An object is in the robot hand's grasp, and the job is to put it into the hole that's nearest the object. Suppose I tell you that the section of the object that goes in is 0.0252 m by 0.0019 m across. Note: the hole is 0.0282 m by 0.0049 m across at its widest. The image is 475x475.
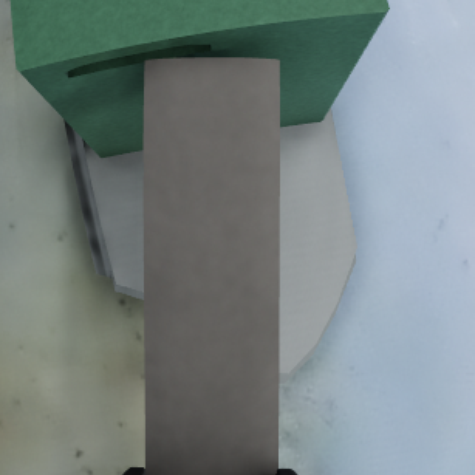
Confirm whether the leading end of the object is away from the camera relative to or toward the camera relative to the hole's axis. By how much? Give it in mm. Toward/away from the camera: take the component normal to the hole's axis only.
toward, 0.4 mm
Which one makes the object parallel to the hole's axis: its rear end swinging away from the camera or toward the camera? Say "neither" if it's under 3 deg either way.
neither
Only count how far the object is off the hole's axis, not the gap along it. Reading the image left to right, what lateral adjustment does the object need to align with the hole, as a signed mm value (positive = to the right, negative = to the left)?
-13.8 mm
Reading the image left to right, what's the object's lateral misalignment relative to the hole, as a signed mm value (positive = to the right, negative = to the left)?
+13.8 mm
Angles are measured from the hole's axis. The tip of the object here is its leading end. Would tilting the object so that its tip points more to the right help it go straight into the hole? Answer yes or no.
no
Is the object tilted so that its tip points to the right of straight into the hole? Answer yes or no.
yes
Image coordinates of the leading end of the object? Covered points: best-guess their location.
(212, 59)
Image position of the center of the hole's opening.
(137, 58)
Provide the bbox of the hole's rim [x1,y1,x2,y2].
[64, 44, 211, 78]
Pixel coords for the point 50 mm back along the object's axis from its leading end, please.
(211, 327)
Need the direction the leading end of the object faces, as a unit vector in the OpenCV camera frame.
[0.00, -1.00, -0.06]
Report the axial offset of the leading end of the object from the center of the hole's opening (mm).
2.9 mm
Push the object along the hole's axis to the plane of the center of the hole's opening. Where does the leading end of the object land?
(209, 45)
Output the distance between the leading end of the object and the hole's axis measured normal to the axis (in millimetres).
13.8 mm
